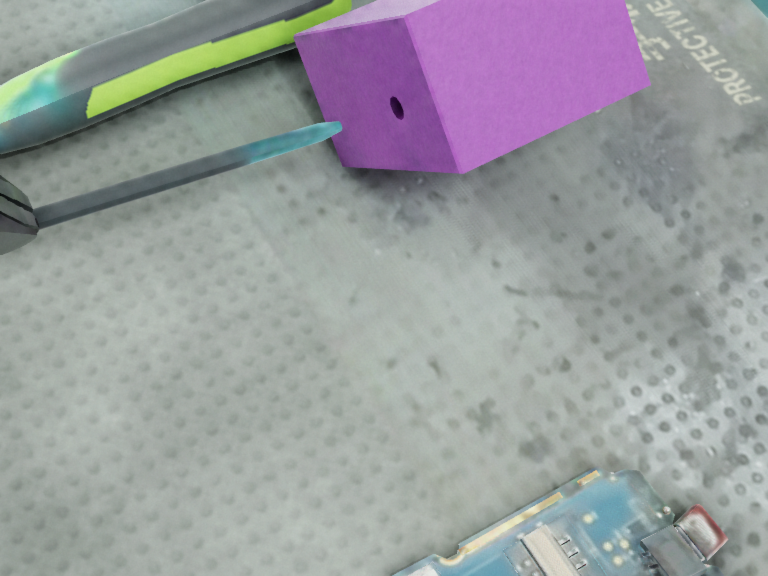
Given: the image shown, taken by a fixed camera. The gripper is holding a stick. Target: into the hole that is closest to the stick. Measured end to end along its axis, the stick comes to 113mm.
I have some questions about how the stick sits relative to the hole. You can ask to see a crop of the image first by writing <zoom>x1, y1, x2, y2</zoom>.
<zoom>130, 0, 440, 310</zoom>
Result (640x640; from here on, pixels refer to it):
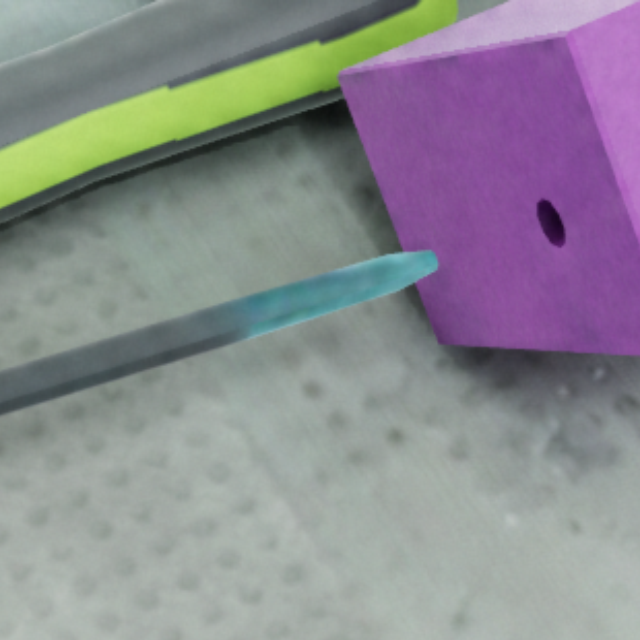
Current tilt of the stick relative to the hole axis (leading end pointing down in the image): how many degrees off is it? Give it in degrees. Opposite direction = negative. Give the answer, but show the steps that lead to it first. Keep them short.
Leading end at [433, 260]
30 mm back along its center line: [138, 351]
If it were straight, that would be at [149, 386]
The difference has a component of 36.4 px up in the image
At about 11.19 px/mm, that's 36.4 / 11.19 = 3.3 mm
Its tail end leans asin(3.3 / 30) = 6° that way, so its leading end points down in the image
=> 6
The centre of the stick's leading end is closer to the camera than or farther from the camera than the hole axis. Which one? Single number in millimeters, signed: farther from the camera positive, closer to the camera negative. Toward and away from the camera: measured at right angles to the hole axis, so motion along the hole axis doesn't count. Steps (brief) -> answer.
Leading end at [433, 260], hole at [551, 223]
Gap along the axis ≈ 10.0 mm
Pushed straight in, it lands at [523, 220]
Its miss has a component of 24.5 px farther from the camera
Scale that way ≈ 4.17 px/mm
Offset = 24.5 / 4.17 = 5.9 mm
=> 5.9
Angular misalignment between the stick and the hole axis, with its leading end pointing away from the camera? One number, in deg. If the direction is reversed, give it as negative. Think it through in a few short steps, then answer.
If it were straight, the stick would be seen about 69° from end-on
It's seen about 67° from end-on
Its tail end leans 69 - 67 = 2° closer to the camera, so its leading end points farther from the camera
=> 2
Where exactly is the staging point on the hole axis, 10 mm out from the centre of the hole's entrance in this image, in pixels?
[459, 263]
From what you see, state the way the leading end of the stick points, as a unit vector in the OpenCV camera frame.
[0.87, -0.32, 0.38]
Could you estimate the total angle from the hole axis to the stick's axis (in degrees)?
6
